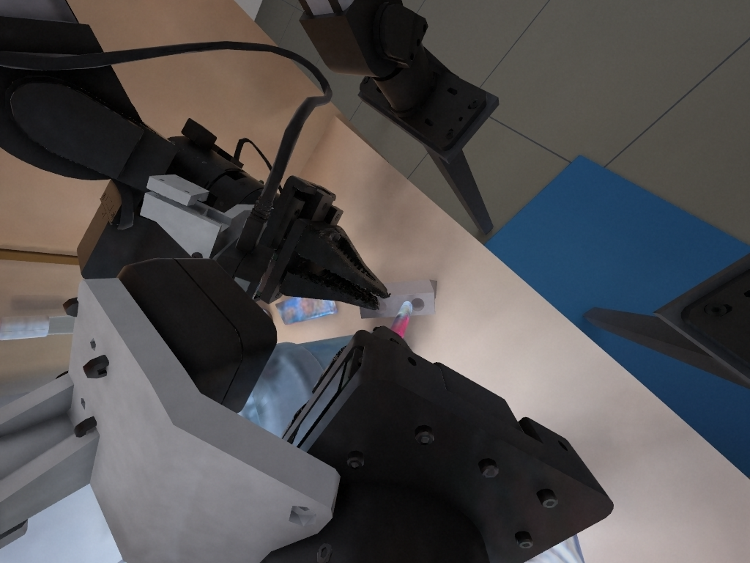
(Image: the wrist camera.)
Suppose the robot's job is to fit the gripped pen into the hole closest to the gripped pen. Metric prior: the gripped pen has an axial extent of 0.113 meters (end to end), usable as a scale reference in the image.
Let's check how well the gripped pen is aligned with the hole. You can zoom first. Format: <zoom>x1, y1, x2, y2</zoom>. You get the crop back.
<zoom>350, 270, 450, 370</zoom>
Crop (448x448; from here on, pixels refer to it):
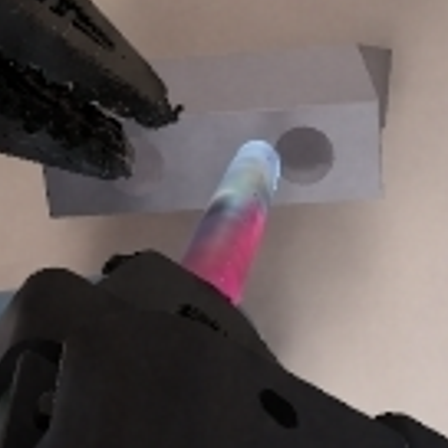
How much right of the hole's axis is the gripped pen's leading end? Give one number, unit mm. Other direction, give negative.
-9.0
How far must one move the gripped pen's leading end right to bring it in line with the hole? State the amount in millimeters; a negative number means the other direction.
9.0
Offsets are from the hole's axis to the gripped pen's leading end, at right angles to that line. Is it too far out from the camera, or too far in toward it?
Too far in toward the camera, 5.0 mm.
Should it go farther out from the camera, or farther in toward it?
Farther out from the camera, 5.0 mm.
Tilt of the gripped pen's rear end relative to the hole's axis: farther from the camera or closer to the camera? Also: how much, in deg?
closer, 7°
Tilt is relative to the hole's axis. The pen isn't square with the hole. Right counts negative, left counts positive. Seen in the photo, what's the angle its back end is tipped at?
8°
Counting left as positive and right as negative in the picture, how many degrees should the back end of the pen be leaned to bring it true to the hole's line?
-8°
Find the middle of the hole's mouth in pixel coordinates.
[303, 156]
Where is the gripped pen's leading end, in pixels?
[263, 149]
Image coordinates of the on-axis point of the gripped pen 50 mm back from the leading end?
[230, 230]
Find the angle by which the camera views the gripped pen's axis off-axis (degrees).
19°
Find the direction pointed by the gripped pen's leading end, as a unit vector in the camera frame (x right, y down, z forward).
[0.26, -0.21, 0.94]
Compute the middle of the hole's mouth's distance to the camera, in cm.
25.0 cm
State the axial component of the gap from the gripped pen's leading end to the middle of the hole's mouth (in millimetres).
4.9 mm
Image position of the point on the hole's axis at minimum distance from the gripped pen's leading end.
[305, 164]
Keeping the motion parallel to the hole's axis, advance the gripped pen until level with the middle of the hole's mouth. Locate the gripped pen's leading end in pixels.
[263, 141]
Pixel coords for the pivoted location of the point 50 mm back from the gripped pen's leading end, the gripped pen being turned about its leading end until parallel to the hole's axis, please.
[273, 258]
